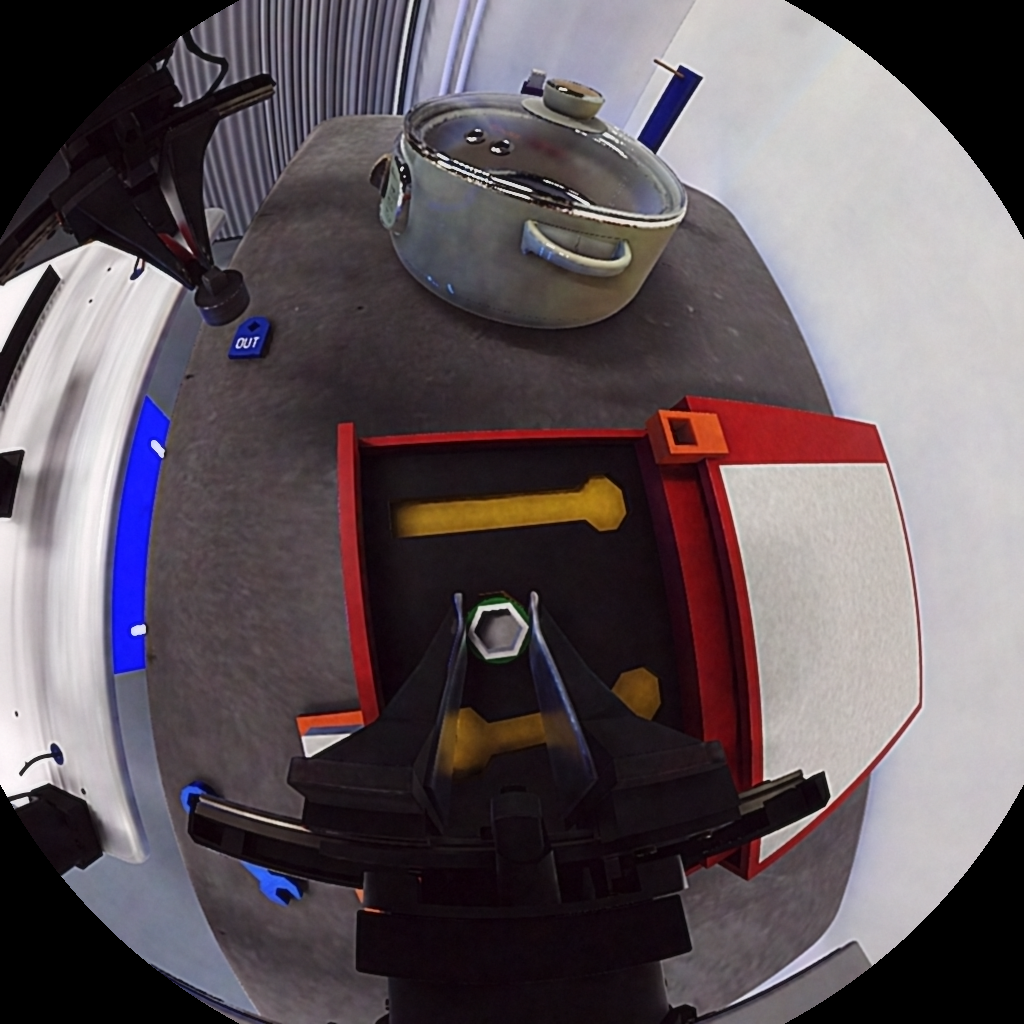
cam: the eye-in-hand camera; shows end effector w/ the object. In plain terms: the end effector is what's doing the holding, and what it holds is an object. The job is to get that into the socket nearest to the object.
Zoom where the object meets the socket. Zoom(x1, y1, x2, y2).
zoom(440, 580, 560, 700)
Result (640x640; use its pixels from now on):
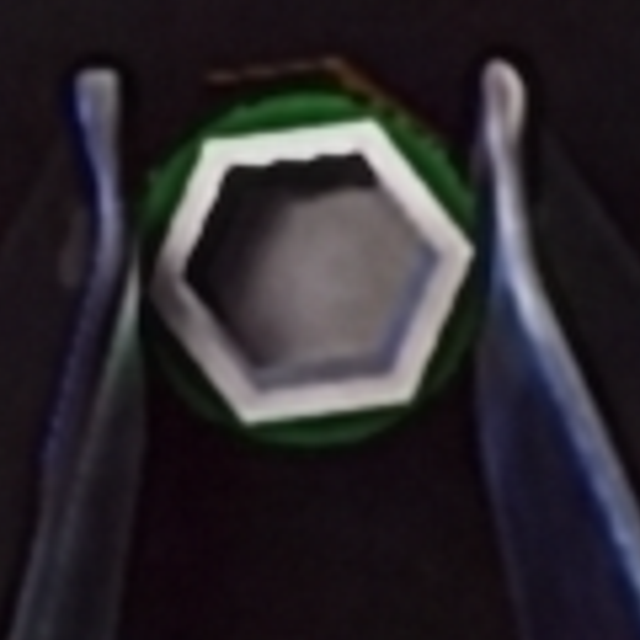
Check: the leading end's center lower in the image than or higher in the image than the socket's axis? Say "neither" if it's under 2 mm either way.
neither
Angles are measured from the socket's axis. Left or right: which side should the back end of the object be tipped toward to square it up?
Right
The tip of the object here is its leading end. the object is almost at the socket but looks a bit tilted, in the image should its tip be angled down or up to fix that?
its tip should be angled down.
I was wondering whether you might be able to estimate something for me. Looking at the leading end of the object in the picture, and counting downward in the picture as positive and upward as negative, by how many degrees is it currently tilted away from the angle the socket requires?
-5°
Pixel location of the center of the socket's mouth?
[299, 228]
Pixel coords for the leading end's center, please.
[293, 232]
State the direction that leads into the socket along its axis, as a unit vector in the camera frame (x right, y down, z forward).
[-0.24, 0.26, 0.93]
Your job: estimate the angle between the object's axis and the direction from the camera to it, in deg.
6
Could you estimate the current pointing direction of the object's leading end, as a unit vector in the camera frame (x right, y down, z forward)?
[-0.08, 0.17, 0.98]
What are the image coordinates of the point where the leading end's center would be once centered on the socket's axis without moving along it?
[315, 229]
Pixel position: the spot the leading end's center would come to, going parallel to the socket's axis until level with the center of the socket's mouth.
[278, 231]
